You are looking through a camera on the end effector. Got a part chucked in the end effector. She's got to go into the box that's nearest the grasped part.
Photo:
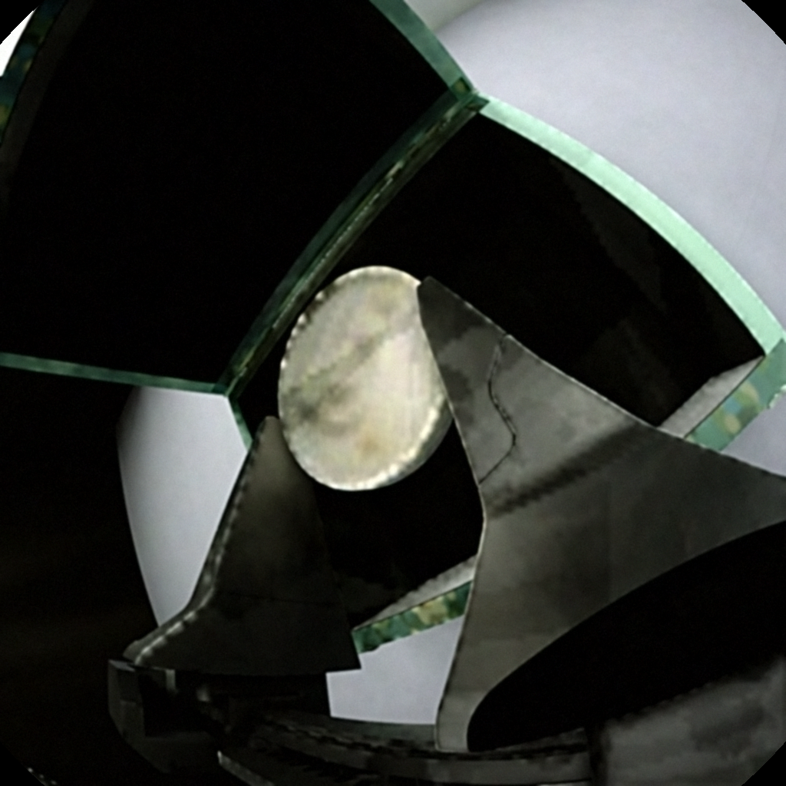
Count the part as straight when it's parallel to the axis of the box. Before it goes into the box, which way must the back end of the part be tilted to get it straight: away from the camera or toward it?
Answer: The back end must be tilted 3° toward the camera.

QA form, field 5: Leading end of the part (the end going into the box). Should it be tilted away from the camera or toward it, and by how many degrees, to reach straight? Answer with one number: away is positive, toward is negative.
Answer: 3°

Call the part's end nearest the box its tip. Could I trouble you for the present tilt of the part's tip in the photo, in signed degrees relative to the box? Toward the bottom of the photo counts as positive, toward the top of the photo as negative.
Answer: +5°

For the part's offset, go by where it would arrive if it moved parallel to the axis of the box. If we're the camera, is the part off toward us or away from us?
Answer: away from us

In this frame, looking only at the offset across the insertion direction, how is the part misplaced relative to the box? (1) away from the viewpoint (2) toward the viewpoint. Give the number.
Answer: 1
